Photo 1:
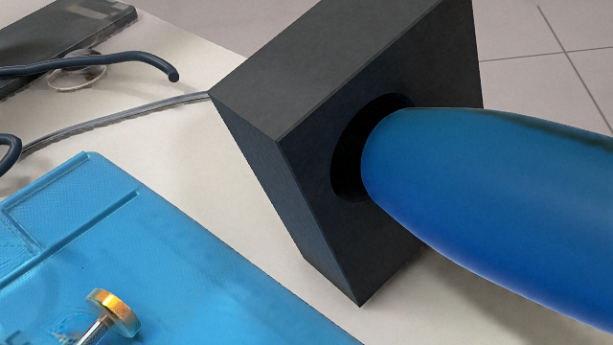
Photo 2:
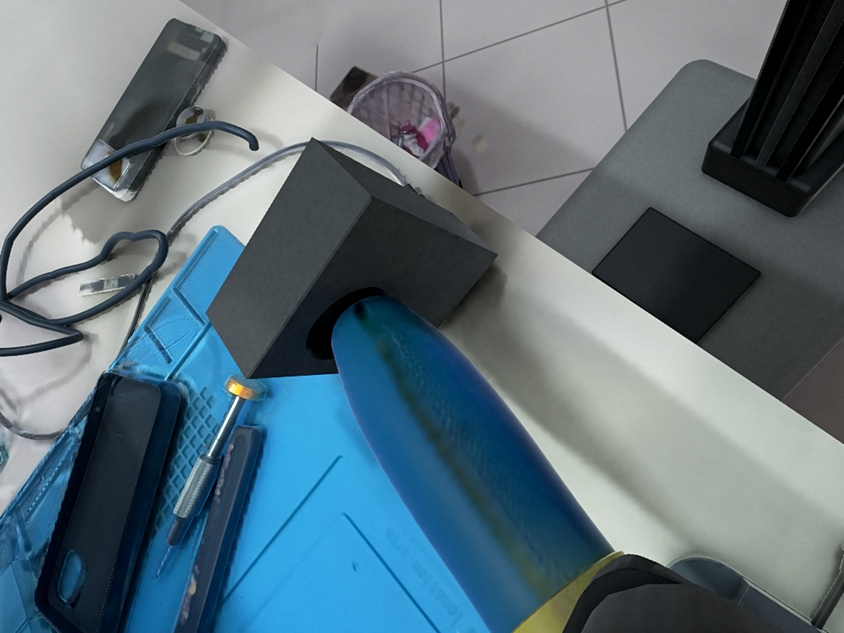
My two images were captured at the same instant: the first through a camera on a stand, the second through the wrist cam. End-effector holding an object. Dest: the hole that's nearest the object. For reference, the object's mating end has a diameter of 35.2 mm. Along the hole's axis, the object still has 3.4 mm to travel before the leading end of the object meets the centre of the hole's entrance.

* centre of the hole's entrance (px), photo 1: (376, 149)
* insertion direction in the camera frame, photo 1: [-0.63, -0.46, 0.63]
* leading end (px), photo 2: (366, 325)

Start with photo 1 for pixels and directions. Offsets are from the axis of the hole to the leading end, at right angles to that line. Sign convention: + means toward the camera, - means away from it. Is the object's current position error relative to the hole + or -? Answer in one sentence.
The error is -.

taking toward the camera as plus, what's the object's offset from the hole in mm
-5 mm
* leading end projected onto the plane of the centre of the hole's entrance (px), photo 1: (386, 150)
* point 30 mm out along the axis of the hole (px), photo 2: (398, 384)
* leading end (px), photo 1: (394, 155)

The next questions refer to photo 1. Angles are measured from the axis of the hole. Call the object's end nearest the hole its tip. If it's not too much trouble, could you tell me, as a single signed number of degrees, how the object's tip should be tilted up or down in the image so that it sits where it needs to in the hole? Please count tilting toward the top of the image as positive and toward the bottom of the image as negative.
+8°

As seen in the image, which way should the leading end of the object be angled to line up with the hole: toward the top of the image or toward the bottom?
top
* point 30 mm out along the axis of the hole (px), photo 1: (455, 198)
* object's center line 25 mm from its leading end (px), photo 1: (459, 179)
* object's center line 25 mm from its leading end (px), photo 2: (398, 370)
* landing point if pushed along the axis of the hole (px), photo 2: (361, 318)
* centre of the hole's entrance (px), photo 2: (350, 324)

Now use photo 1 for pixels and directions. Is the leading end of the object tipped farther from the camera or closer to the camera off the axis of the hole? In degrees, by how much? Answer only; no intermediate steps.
11° farther

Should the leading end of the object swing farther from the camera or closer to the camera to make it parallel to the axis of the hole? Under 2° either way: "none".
closer
